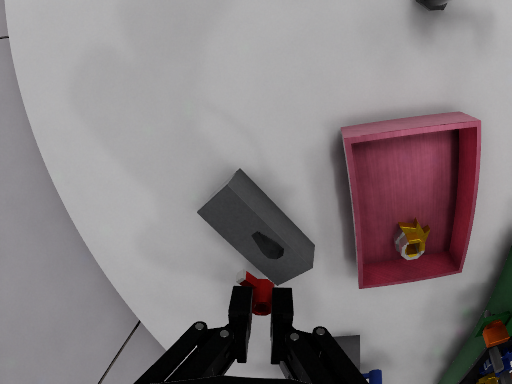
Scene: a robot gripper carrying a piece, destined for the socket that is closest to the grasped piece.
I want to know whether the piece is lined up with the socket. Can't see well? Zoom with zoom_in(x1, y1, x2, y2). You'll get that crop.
zoom_in(190, 210, 310, 330)
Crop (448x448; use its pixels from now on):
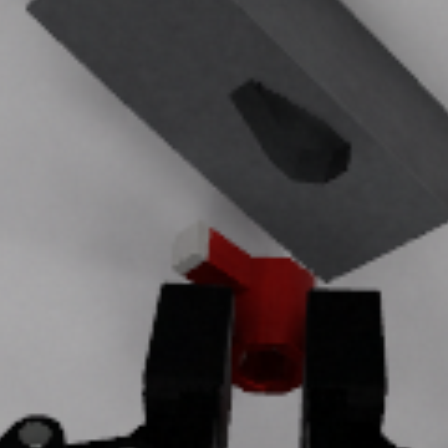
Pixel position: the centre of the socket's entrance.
(288, 133)
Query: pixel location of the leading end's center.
(245, 267)
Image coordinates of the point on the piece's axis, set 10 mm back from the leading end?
(240, 325)
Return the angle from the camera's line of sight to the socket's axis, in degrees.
41
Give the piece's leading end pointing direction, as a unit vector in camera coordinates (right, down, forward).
[0.06, -0.47, 0.88]
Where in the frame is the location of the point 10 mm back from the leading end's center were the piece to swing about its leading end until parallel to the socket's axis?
(226, 323)
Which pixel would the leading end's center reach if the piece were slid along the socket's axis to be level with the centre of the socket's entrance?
(295, 119)
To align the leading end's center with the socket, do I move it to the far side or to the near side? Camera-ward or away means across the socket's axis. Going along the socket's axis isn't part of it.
far side
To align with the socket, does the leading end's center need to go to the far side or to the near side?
far side
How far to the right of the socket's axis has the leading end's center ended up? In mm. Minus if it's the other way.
0.3
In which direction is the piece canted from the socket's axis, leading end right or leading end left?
left
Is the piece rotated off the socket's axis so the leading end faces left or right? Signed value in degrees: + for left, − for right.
10
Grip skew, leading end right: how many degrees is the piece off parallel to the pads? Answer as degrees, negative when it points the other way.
0
